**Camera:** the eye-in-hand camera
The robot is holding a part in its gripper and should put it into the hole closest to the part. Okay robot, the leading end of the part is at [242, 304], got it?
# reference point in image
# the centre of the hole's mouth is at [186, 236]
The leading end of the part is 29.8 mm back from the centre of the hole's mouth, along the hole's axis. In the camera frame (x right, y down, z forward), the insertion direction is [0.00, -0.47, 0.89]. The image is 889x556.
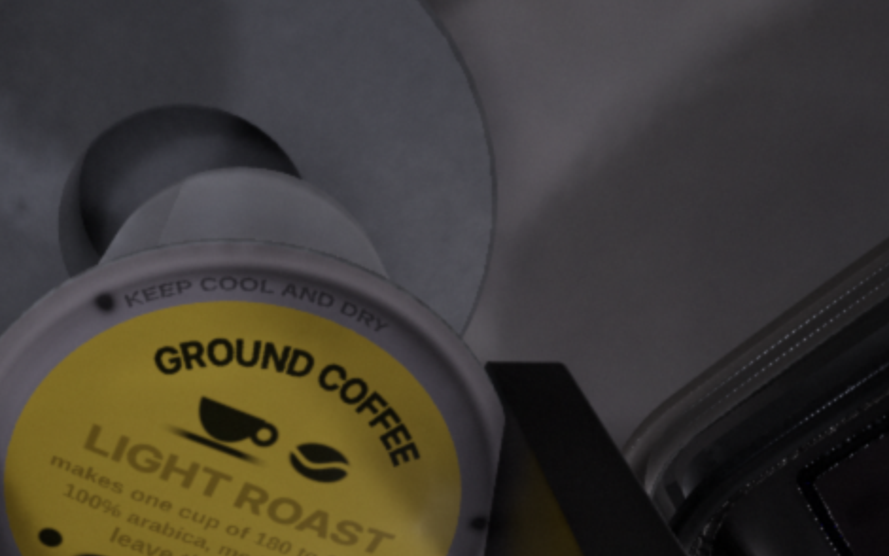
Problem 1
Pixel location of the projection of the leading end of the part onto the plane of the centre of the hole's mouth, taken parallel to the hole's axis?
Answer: [243, 235]
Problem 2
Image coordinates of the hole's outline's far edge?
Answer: [176, 352]
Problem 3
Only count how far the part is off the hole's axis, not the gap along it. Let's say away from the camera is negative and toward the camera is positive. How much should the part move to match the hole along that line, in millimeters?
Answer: -1.2 mm
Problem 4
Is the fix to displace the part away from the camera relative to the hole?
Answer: Yes
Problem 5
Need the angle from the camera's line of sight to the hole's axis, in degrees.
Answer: 18°
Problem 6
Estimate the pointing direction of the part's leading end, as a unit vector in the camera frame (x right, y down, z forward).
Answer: [0.01, -0.51, 0.86]
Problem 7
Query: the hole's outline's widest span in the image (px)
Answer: 258 px
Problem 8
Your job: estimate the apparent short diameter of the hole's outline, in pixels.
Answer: 246 px
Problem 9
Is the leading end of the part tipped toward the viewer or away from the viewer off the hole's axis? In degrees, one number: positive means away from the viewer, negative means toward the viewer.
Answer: -3
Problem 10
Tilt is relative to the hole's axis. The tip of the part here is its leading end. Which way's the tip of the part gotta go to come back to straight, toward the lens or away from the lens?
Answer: Away
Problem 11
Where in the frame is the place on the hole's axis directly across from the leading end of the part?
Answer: [173, 305]
